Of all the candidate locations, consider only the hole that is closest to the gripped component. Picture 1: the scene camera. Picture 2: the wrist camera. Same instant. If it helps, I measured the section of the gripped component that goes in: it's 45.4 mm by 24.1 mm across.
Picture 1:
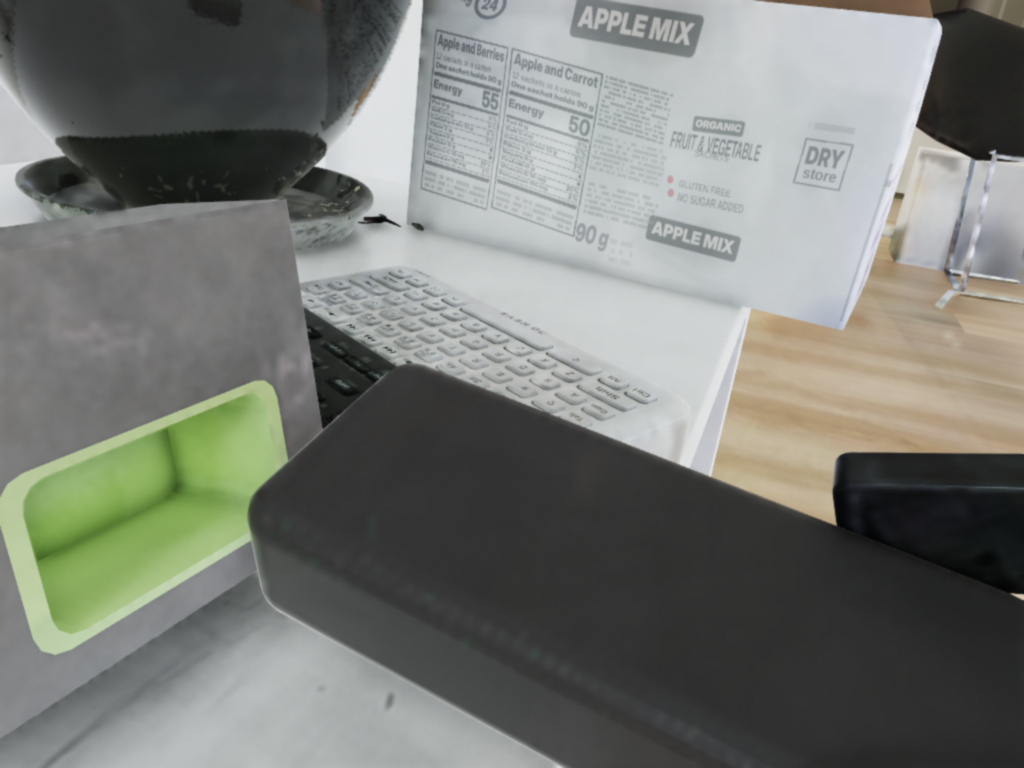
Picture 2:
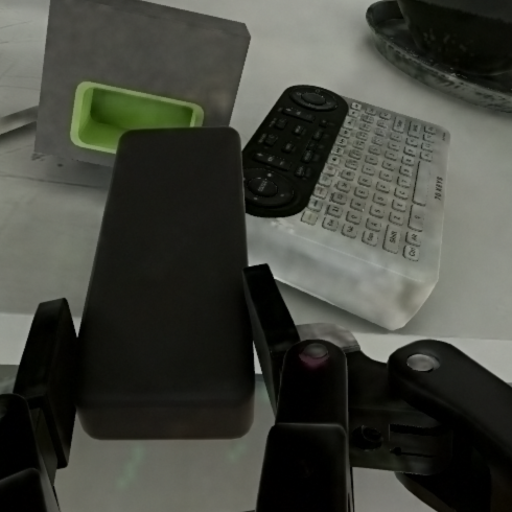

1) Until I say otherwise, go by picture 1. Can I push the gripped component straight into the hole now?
No. Tilt the gripped component's tail end 13.1° toward the top of the picture and 11.1° toward the viewer, pivoting on its leading end. Turn it 15.0° clockwise, as seen from its tail end. Shift the gripped component 10 mm toward the bottom of the picture and 16 mm toward the viewer. Then slide it straight in.

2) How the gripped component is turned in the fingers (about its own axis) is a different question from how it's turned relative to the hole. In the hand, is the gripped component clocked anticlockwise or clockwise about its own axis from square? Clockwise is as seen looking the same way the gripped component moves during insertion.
Clockwise
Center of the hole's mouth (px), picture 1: (171, 501)
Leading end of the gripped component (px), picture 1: (330, 467)
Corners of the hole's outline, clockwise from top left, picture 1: (15, 488), (262, 387), (284, 511), (59, 645)
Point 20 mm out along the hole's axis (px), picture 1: (260, 520)
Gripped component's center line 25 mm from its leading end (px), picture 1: (454, 524)
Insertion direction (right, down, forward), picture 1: [-0.87, -0.08, 0.49]
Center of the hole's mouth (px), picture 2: (136, 125)
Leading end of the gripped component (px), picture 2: (181, 148)
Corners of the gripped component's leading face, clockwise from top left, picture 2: (125, 126), (234, 123), (235, 168), (132, 171)
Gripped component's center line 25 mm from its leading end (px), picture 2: (178, 191)
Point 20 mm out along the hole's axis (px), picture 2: (131, 142)
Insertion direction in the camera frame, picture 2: [0.01, -0.41, 0.91]
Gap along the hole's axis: 17 mm
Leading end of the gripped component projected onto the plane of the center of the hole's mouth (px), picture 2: (182, 133)
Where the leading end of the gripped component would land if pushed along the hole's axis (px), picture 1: (258, 455)

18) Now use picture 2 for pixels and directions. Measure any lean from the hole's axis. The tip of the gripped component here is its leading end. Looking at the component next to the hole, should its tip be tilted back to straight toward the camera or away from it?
Its tip should be tilted back away from the camera.

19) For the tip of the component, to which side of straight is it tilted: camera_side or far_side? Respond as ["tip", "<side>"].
["tip", "camera_side"]
